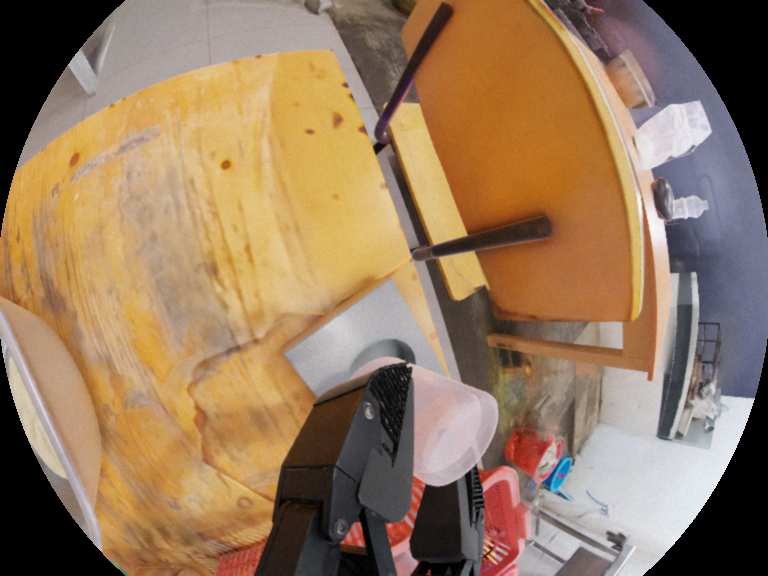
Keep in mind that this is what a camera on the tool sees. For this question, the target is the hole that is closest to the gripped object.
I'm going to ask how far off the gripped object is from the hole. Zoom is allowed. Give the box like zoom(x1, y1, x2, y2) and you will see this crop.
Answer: zoom(240, 260, 490, 510)
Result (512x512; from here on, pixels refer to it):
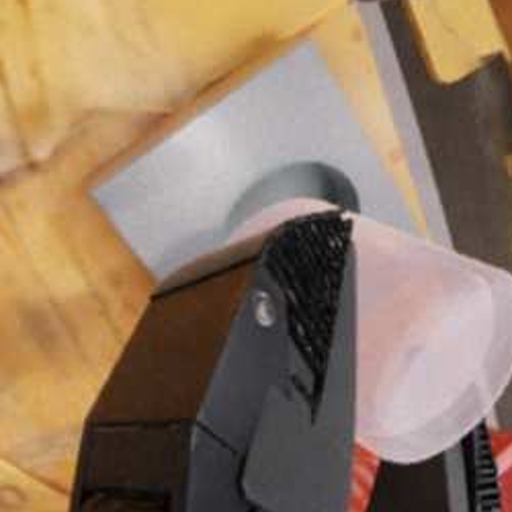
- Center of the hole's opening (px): (292, 233)
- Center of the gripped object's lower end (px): (284, 276)
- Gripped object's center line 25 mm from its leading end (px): (318, 297)
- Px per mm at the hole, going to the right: 2.2
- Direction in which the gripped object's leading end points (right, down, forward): [-0.47, 0.07, 0.88]
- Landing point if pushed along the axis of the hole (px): (255, 252)
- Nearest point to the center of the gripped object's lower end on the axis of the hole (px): (326, 254)
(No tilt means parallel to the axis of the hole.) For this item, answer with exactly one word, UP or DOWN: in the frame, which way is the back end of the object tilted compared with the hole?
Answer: UP
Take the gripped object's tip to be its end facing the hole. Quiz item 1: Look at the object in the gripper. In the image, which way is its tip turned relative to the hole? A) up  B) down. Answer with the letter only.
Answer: B
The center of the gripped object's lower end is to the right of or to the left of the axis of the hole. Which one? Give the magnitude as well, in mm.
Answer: 17.3 mm left
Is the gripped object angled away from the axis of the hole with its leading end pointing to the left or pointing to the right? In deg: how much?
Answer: 4° left
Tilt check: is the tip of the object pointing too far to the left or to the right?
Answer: left
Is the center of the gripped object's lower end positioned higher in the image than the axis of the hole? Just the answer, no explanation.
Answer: No
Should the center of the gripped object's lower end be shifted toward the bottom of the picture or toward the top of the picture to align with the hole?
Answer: Up
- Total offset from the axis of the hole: 18.4 mm
